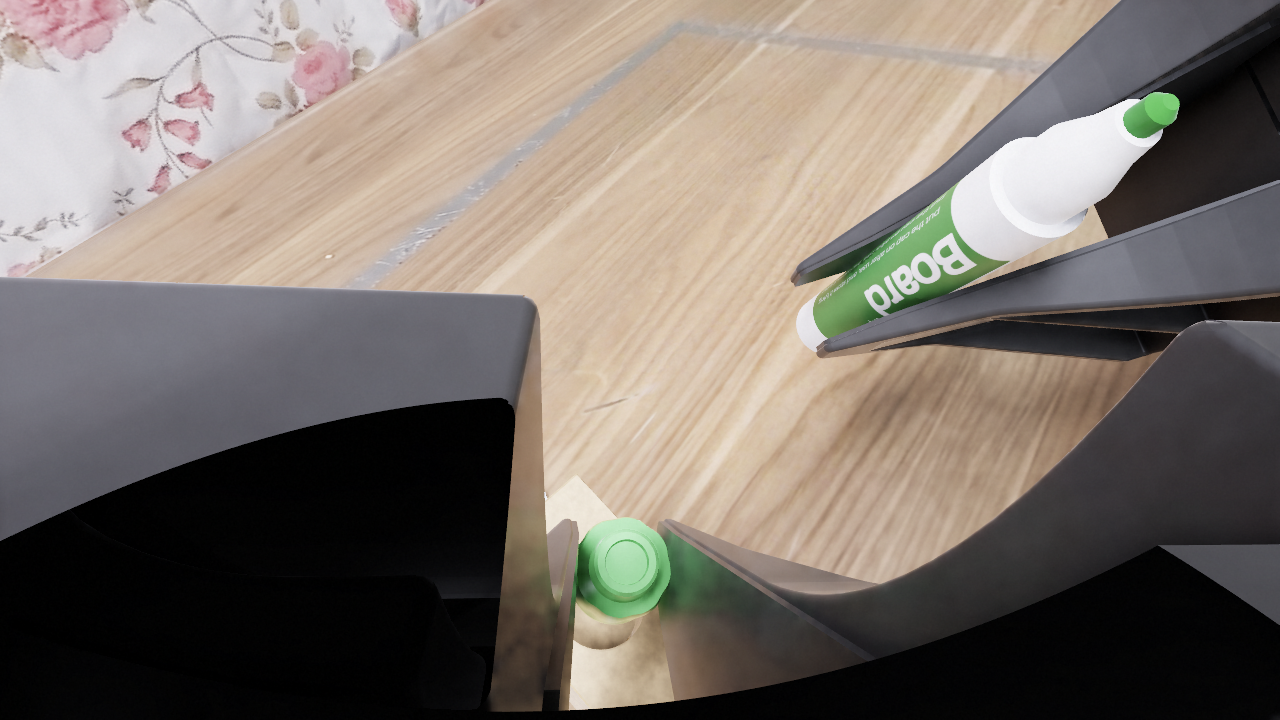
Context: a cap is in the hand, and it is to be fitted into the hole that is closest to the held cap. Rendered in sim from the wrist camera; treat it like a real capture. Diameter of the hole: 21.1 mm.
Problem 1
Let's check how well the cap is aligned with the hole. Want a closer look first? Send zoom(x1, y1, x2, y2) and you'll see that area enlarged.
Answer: zoom(490, 490, 680, 680)
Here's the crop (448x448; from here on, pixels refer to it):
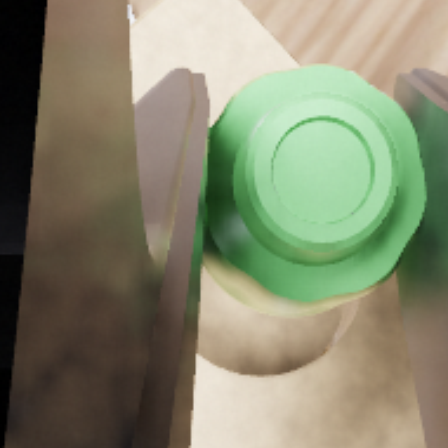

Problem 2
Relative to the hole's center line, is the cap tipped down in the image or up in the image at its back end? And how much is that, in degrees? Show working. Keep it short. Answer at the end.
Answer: Leading end at [291, 206]
20 mm back along its center line: [313, 180]
If it were straight, that would be at [320, 155]
The difference has a component of 25.1 px down in the image
At about 14.09 px/mm, that's 25.1 / 14.09 = 1.8 mm
Its back end leans asin(1.8 / 20) = 5° that way, so its leading end points up in the image
Answer: 5° down

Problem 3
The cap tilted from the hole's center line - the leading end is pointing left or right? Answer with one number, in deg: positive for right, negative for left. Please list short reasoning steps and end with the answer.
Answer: Leading end at [291, 206]
20 mm back along its center line: [313, 180]
If it were straight, that would be at [320, 155]
The difference has a component of 6.2 px left
At about 13.69 px/mm, that's 6.2 / 13.69 = 0.5 mm
Its back end leans asin(0.5 / 20) = 1° that way, so its leading end points right
Answer: 1

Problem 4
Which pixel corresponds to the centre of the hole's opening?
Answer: [262, 262]

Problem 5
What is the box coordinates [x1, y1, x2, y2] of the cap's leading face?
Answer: [187, 100, 394, 317]

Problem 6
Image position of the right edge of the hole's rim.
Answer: [366, 265]

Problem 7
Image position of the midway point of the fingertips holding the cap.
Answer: [286, 111]

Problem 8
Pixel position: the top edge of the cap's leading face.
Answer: [294, 100]

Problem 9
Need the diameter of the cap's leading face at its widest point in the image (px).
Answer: 217

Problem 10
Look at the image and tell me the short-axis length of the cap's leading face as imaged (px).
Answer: 205

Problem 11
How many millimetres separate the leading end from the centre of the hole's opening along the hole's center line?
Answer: Hard to tell when looking along the axis: probably 22 to 40 mm. A look from the side would help.

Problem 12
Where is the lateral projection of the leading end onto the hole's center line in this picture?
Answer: [294, 206]

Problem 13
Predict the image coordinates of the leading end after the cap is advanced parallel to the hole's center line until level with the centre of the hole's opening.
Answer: [259, 262]
